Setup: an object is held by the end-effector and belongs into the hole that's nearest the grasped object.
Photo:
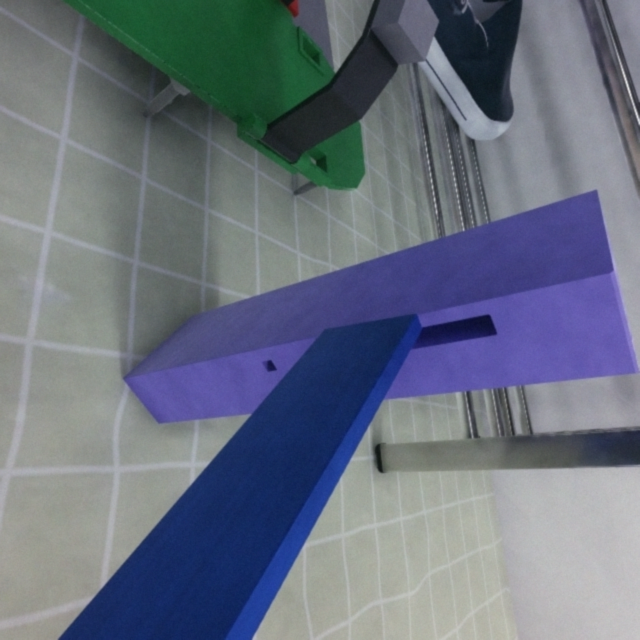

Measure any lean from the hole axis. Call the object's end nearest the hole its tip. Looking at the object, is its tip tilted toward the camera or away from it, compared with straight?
away
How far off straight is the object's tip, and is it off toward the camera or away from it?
2°, away from the camera
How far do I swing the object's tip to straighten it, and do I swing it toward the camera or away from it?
2°, toward the camera
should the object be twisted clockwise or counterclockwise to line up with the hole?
counterclockwise
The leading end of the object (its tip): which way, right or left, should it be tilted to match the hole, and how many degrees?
Left, 4°
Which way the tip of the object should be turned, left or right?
It should be turned to the left.
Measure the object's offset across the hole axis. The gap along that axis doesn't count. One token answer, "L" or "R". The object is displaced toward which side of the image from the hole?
L
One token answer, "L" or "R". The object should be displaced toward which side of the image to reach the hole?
R
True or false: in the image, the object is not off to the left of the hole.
False
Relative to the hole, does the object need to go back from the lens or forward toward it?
Back from the lens, 7.2 mm.
